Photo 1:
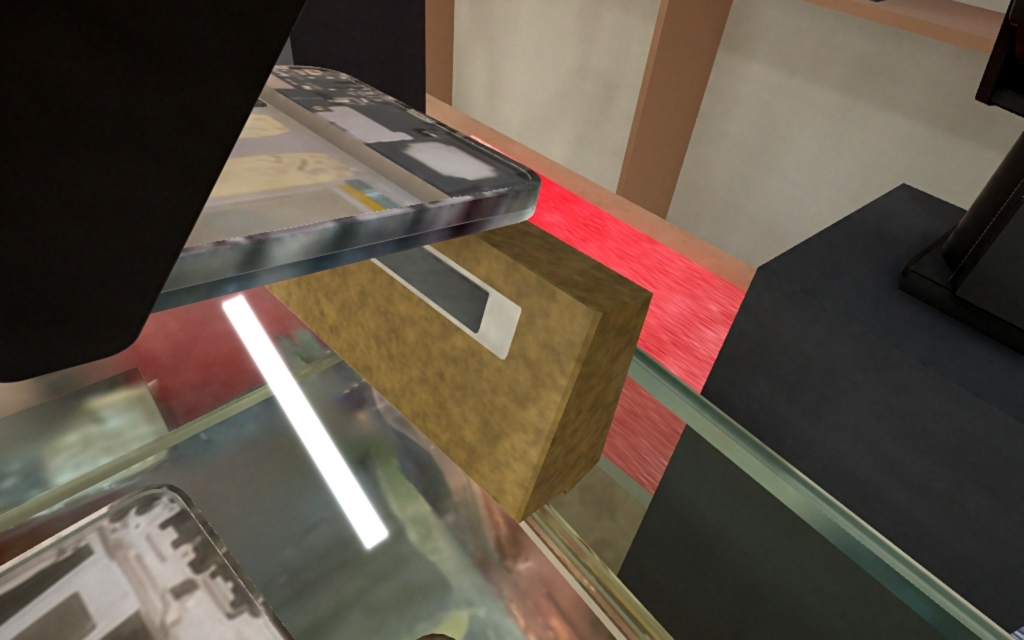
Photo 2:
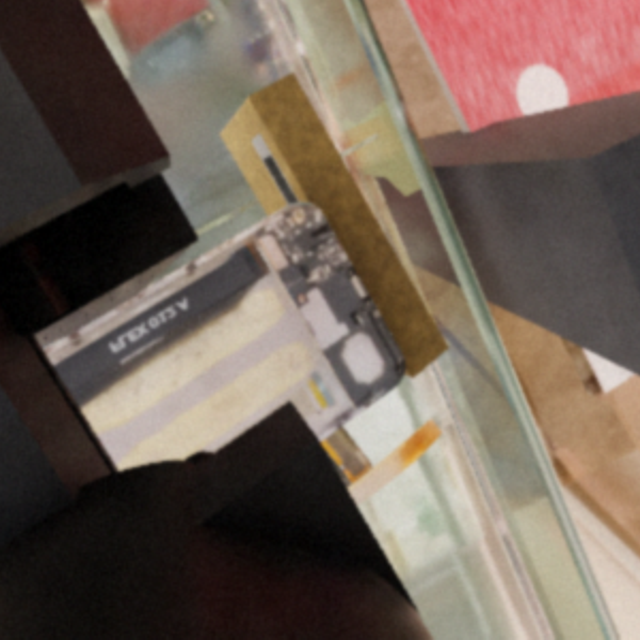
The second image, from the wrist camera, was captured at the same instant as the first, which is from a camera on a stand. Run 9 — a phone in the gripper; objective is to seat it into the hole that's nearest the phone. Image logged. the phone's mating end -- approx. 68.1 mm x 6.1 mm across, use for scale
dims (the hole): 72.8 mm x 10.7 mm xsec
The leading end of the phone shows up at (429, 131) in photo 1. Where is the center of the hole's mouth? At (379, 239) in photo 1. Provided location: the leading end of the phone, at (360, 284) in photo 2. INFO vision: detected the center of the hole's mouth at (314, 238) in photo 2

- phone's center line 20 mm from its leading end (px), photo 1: (340, 138)
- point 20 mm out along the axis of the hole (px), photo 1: (304, 250)
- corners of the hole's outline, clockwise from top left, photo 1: (300, 162), (489, 292), (477, 335), (297, 199)
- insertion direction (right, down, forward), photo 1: [0.65, -0.22, 0.73]
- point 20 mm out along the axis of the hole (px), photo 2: (272, 266)
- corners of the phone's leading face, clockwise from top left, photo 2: (312, 203), (317, 202), (409, 365), (400, 360)
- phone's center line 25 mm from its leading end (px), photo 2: (296, 326)
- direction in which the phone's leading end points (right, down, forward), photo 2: [0.84, -0.50, 0.21]
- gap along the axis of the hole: 5 mm
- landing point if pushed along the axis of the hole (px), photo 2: (372, 275)
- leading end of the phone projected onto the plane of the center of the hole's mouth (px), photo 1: (448, 131)
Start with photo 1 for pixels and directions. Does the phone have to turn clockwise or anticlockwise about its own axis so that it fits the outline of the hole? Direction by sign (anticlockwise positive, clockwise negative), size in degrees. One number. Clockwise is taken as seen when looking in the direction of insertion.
0
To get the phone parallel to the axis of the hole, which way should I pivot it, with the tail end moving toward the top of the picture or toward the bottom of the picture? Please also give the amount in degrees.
4° up
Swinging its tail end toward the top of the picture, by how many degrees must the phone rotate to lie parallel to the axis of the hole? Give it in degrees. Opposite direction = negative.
4
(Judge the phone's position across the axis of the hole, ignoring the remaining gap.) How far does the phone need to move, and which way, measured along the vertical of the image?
22 mm toward the bottom
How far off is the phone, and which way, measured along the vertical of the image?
22 mm toward the top
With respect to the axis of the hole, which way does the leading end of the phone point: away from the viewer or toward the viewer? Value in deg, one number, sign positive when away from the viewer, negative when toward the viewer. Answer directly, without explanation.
-3
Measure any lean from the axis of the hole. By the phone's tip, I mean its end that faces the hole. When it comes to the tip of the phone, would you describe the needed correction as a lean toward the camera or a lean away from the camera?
Away
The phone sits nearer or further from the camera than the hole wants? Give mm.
Nearer, 27 mm.
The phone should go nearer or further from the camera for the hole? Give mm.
Further, 27 mm.
